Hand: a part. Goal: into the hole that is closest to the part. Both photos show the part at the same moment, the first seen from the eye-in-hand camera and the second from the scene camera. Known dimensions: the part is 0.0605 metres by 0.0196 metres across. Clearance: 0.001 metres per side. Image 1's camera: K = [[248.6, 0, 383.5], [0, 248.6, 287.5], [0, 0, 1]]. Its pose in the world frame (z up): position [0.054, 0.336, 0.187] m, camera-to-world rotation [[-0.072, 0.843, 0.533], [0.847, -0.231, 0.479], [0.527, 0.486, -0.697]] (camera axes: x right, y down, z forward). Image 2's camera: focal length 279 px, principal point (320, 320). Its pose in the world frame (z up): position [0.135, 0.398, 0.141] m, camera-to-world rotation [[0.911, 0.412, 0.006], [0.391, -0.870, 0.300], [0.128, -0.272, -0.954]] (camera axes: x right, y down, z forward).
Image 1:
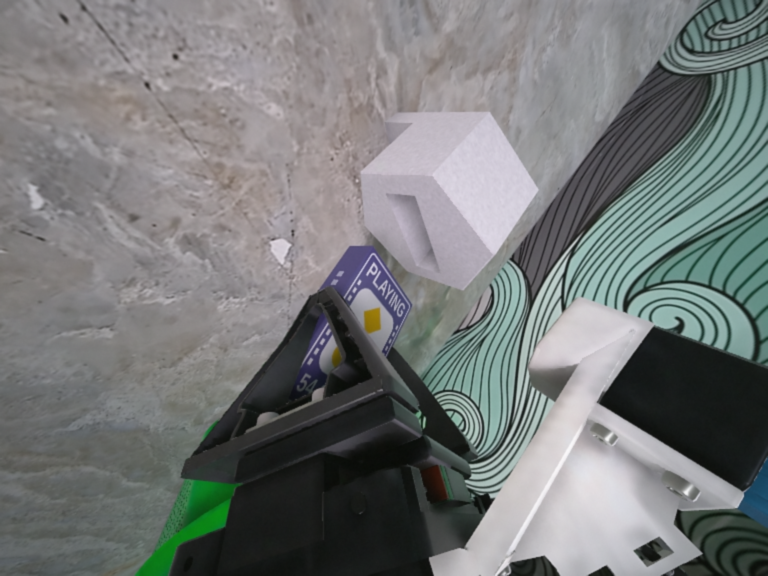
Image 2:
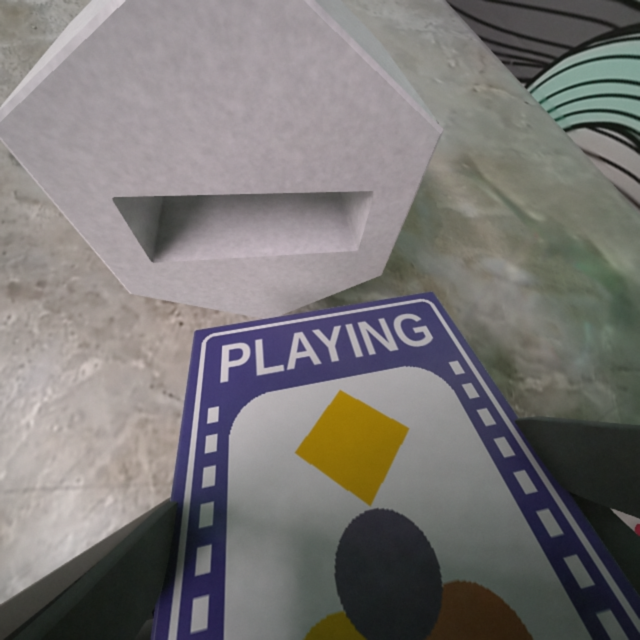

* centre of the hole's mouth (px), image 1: (415, 237)
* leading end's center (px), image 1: (383, 277)
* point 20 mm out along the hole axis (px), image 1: (397, 259)
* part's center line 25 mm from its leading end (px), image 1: (366, 308)
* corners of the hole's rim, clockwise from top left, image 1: (385, 193), (415, 195), (441, 273), (416, 266)
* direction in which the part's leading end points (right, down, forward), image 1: [0.44, -0.79, 0.43]
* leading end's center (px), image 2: (319, 333)
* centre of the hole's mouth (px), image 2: (257, 228)
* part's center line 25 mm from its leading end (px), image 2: (341, 421)
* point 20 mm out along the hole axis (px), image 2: (261, 287)
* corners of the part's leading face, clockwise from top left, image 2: (193, 328), (433, 289), (416, 336), (218, 371)
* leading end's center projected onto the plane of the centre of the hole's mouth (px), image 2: (306, 257)
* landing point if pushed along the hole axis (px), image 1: (407, 249)
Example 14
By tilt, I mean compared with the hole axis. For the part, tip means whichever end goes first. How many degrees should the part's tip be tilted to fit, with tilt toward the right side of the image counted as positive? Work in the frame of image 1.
9°
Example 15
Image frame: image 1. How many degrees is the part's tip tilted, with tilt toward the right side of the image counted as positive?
-9°
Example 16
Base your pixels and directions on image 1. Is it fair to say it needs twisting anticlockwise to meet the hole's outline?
No
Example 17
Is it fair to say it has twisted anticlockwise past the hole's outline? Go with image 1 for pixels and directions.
Yes
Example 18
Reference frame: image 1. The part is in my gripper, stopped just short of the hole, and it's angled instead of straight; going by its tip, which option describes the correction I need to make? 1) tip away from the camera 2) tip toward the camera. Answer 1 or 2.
2
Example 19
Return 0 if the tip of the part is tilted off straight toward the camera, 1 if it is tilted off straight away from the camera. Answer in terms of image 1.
1
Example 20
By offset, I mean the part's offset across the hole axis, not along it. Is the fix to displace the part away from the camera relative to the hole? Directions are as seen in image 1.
No
